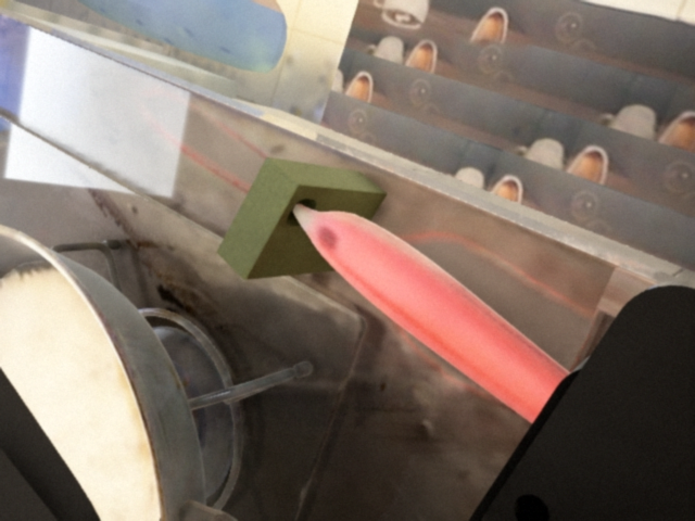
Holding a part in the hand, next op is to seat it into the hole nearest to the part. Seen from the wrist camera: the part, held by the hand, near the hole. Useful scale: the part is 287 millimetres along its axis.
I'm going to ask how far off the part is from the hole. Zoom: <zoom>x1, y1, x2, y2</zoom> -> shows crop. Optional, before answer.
<zoom>240, 160, 350, 270</zoom>
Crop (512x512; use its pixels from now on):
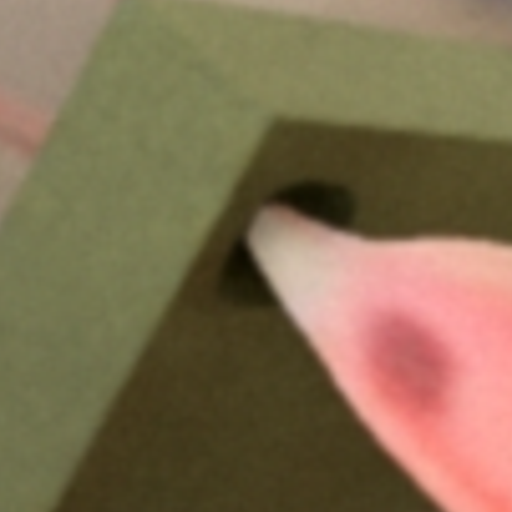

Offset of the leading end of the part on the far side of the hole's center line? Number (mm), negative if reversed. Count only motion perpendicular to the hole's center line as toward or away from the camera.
-7

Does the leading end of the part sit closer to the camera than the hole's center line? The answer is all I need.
Yes
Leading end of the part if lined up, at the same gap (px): [296, 253]
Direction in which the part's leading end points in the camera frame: [-0.67, -0.52, 0.54]
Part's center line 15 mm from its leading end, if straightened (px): [387, 332]

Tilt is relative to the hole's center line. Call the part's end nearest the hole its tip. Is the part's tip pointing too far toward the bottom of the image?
Yes

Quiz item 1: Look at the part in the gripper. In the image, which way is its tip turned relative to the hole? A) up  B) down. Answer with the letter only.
B
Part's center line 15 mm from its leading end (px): [383, 314]
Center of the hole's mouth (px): [287, 245]
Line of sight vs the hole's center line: 60°
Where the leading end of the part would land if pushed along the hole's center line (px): [258, 219]

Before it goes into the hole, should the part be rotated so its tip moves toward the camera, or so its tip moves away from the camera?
It should be rotated so its tip moves toward the camera.

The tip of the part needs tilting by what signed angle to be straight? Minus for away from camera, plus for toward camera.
+9°
